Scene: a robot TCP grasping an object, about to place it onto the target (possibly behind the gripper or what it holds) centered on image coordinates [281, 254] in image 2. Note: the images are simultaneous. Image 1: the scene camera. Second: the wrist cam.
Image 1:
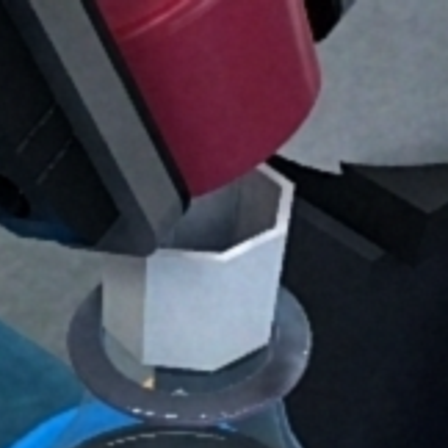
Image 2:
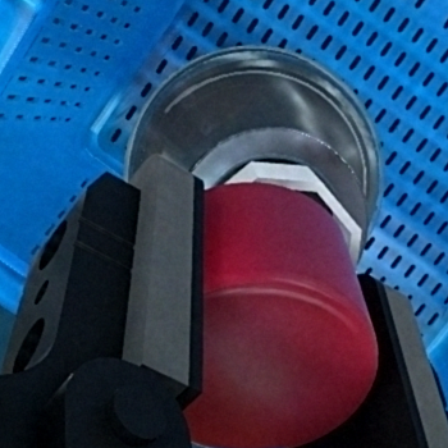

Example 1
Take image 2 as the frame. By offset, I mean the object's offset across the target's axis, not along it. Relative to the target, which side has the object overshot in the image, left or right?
Left
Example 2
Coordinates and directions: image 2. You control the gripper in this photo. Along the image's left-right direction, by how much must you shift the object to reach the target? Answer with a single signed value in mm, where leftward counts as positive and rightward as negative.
-6 mm
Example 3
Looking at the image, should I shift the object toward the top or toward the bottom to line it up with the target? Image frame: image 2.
Shift it toward the top of the image.
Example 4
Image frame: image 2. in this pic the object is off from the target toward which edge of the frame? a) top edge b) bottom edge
b
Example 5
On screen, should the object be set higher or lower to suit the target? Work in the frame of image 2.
higher
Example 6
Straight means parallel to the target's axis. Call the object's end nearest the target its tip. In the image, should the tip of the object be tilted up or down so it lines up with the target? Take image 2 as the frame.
down
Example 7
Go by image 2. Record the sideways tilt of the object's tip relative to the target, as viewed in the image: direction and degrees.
Left, 2°
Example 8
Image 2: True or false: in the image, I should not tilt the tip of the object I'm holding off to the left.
True
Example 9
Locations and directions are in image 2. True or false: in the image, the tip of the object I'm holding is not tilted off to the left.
False
